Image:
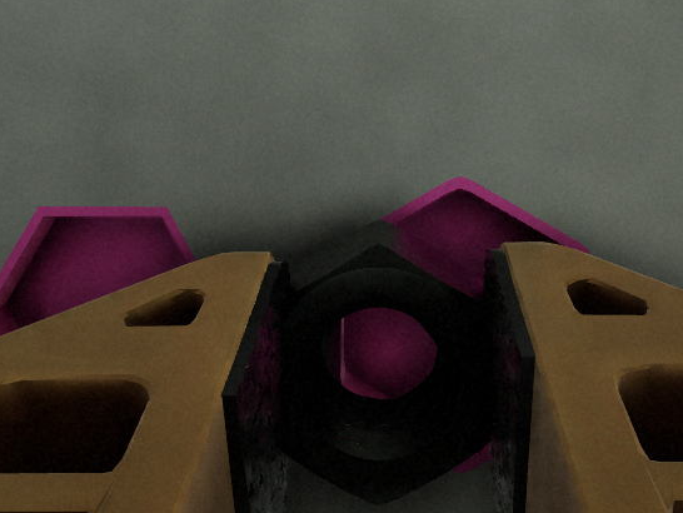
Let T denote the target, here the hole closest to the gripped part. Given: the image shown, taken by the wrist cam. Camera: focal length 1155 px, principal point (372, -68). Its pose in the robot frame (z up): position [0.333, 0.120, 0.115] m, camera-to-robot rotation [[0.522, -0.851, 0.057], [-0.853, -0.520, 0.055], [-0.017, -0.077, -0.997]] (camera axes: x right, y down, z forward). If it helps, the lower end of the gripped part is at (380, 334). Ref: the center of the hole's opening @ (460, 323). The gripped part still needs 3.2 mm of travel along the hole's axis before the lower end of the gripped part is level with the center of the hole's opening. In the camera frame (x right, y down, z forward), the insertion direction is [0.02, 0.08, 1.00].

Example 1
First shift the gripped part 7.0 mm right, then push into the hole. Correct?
No. Tilt the gripped part's tail end 3° up in the image, pivoting on its leading end. Then make that move, and push it straight in.
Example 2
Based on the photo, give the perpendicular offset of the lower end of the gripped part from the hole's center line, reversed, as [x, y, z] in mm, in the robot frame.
[3.8, -5.9, 0.0]
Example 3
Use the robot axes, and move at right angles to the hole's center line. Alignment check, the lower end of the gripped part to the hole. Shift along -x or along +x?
+x
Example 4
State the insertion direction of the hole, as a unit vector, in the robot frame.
[0.00, 0.00, -1.00]
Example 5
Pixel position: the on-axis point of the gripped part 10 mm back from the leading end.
(378, 376)
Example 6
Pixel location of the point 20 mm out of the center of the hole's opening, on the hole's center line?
(477, 397)
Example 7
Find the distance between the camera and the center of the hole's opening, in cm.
10.7 cm
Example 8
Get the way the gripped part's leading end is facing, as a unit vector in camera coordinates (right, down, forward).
[0.02, 0.03, 1.00]
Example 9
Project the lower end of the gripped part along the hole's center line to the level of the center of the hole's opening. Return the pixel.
(380, 324)
